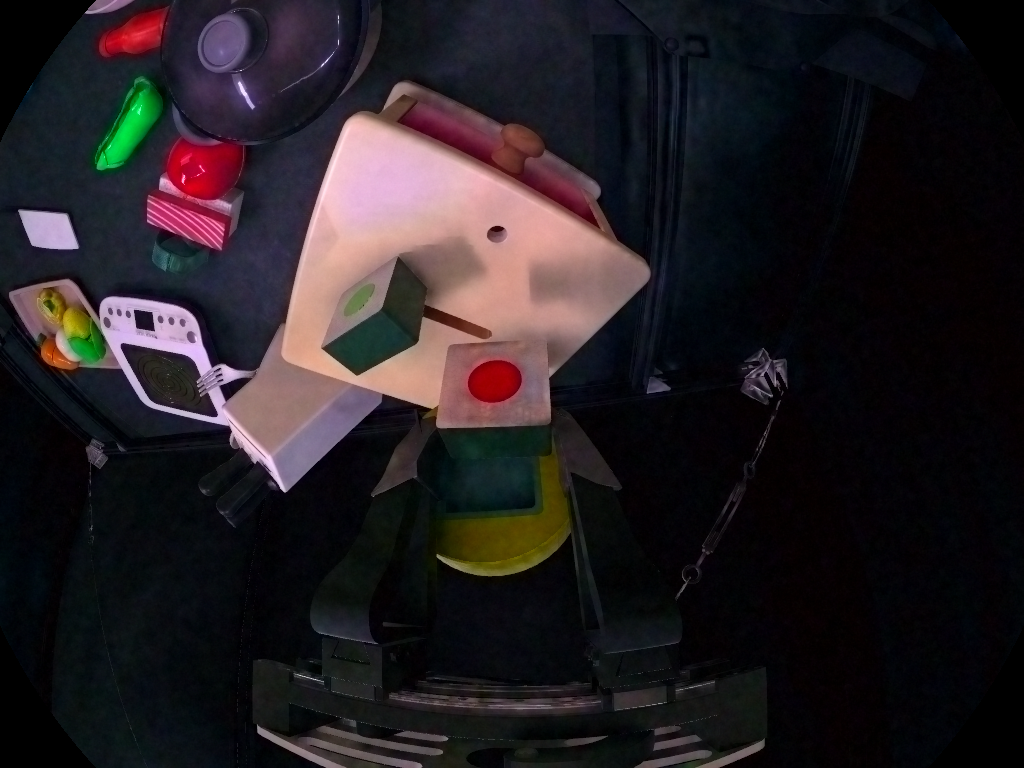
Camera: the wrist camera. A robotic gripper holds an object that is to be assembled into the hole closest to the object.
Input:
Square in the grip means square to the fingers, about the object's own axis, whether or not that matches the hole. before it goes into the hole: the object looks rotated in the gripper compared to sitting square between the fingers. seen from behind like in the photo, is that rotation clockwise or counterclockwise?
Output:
clockwise
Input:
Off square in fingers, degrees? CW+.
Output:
+1.8°
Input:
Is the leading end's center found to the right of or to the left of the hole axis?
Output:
Right
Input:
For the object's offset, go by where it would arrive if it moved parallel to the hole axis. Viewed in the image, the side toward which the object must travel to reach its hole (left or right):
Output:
Left
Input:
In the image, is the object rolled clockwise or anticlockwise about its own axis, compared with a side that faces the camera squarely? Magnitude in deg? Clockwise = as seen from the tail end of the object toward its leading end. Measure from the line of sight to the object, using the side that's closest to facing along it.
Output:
11.5° clockwise
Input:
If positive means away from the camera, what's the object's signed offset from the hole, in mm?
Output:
+8.0 mm
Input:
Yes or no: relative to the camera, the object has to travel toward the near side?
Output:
Yes
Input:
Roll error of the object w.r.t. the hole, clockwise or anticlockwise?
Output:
Clockwise
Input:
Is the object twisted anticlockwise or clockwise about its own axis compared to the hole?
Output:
Clockwise
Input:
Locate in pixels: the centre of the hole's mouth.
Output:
[485, 467]
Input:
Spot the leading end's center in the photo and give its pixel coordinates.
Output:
[501, 415]
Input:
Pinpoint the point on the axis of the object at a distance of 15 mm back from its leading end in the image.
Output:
[496, 391]
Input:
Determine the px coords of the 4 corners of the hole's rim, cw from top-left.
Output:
[442, 430], [529, 423], [535, 507], [437, 513]
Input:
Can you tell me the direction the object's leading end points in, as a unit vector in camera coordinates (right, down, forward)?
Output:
[0.09, 0.62, 0.78]
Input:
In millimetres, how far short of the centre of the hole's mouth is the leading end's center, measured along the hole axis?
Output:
21.6 mm
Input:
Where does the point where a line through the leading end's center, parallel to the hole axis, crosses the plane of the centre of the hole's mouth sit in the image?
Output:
[507, 443]
